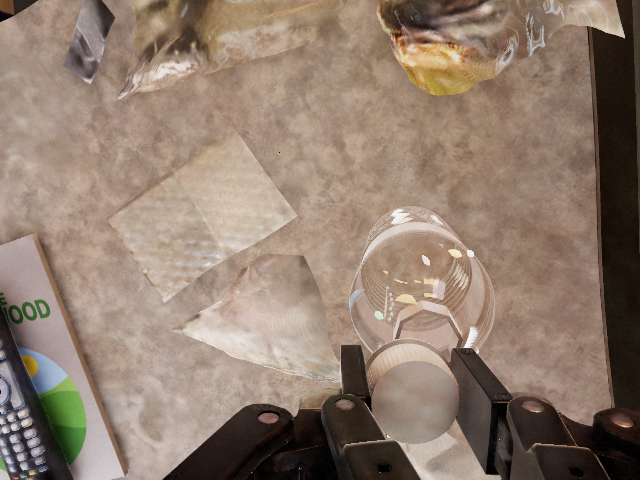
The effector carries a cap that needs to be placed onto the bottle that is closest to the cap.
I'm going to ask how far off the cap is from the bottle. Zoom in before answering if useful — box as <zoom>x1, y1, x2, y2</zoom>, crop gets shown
<zoom>360, 290, 540, 470</zoom>
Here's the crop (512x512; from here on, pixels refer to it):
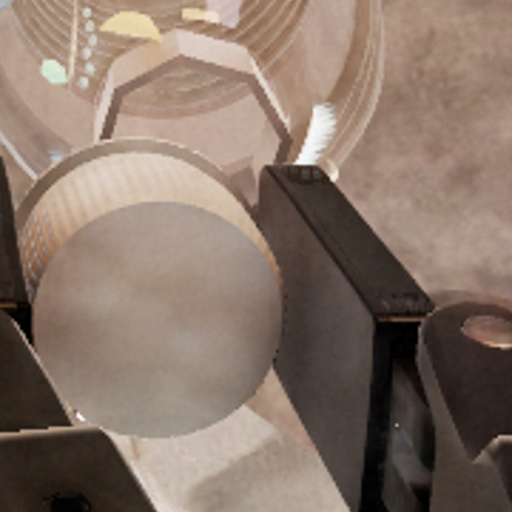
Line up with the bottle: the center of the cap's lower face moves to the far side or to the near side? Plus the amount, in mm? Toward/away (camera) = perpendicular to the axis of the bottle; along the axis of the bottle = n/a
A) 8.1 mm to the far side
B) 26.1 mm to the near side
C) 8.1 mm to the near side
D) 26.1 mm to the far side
C
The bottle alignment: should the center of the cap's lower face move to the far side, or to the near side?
near side
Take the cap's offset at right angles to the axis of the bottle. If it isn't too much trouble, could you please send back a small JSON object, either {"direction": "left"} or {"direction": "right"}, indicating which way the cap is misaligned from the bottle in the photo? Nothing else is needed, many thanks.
{"direction": "left"}
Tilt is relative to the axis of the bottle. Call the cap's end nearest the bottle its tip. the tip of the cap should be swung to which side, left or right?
right
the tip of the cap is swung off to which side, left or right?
left
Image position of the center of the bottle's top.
[192, 148]
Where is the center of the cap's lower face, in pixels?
[132, 261]
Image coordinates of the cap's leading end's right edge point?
[261, 245]
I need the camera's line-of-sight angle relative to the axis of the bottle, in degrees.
21
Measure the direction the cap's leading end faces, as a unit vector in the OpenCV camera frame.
[0.00, -0.12, 0.99]
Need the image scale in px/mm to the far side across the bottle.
7.6
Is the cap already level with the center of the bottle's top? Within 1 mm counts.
no
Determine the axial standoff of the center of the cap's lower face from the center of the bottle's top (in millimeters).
13.6
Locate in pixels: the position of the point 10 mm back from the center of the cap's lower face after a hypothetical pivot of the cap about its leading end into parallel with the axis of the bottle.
[134, 301]
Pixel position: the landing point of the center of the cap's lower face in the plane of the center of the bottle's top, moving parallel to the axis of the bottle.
[129, 213]
